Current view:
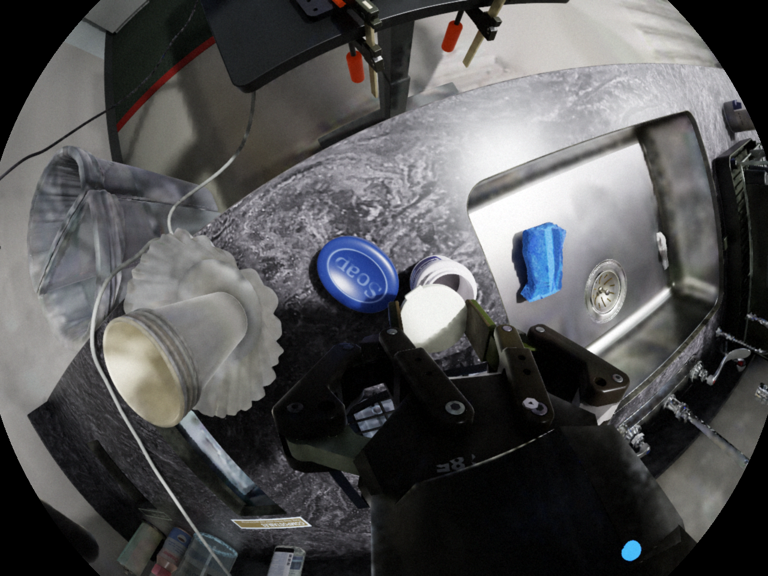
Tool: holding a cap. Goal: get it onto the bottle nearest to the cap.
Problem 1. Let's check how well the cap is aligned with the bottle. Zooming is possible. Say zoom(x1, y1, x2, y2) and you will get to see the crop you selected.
zoom(330, 200, 510, 380)
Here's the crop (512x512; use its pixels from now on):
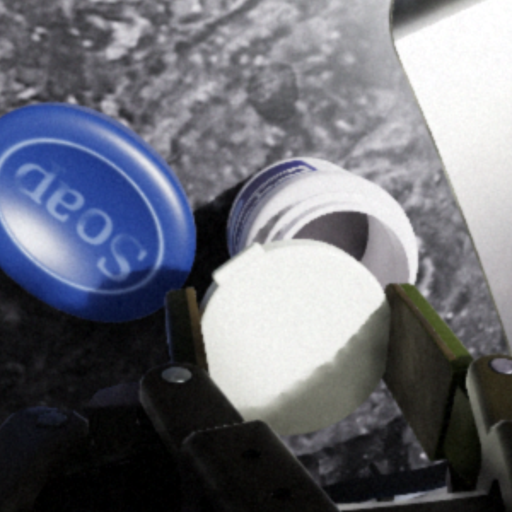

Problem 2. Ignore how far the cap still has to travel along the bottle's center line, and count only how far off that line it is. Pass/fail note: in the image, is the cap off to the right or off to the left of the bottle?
Off to the left

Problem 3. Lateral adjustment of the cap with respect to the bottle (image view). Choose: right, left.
Right

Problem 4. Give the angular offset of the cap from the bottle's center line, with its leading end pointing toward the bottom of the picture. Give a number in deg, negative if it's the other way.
-2.2

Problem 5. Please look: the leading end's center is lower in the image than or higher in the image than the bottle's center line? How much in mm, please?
7 mm lower

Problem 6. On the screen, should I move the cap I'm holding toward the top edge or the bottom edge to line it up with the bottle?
top

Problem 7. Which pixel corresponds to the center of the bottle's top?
[343, 278]

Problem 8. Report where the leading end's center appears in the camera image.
[291, 333]

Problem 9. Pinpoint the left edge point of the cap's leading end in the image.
[193, 335]

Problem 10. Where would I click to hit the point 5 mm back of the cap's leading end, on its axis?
[295, 341]

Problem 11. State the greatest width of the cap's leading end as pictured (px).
195

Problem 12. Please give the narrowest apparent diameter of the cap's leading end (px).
178

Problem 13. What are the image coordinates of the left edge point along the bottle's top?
[269, 279]

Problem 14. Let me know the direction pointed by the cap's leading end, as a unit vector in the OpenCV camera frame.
[-0.03, -0.25, 0.97]

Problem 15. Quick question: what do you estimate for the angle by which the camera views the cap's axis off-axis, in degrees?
23.3

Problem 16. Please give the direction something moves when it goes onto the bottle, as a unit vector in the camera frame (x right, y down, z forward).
[0.00, -0.21, 0.98]

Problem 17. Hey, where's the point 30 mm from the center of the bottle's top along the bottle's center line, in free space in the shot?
[376, 313]

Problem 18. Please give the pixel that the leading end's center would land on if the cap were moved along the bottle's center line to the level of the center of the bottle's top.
[277, 308]
